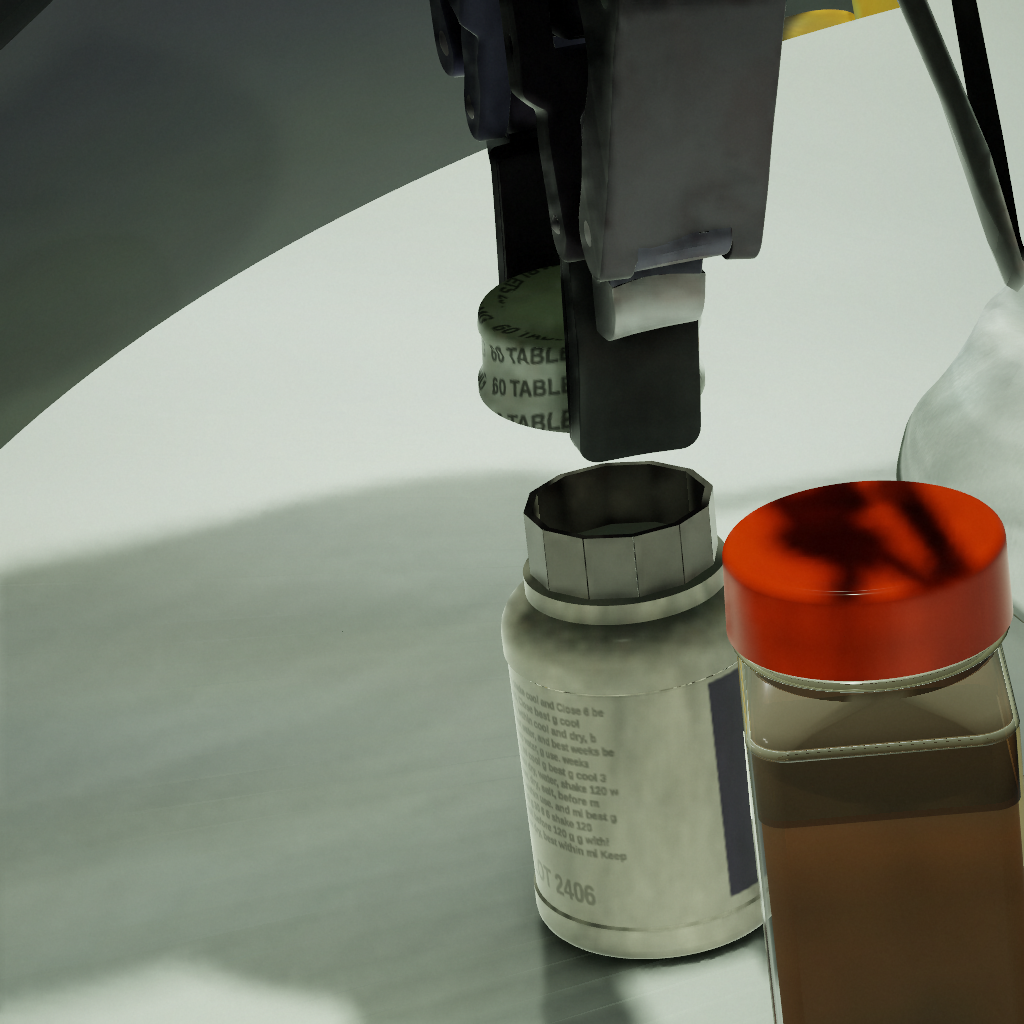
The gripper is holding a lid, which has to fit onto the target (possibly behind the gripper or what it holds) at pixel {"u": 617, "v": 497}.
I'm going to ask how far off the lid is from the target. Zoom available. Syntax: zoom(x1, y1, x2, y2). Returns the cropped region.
zoom(440, 260, 820, 640)
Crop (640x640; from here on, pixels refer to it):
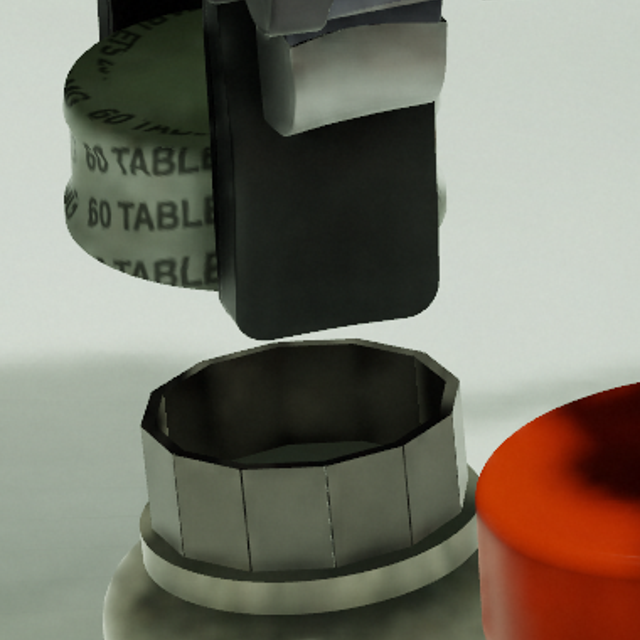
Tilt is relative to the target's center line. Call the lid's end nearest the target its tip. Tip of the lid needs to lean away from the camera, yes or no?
No
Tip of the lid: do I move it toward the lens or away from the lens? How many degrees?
Toward the lens, 3.4°
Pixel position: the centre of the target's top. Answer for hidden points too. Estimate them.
[299, 400]
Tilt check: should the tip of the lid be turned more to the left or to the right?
right
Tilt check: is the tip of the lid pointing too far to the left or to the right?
left
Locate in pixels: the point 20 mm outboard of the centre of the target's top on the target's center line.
[279, 224]
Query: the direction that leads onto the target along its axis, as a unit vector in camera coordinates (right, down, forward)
[0.12, 0.91, 0.40]
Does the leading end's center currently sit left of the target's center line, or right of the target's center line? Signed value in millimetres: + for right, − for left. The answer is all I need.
-2.2
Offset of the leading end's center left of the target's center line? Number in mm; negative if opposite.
2.2
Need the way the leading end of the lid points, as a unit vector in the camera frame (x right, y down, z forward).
[0.04, 0.89, 0.46]
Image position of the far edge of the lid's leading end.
[247, 129]
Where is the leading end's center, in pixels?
[255, 208]
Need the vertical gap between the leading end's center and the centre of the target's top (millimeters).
22.5
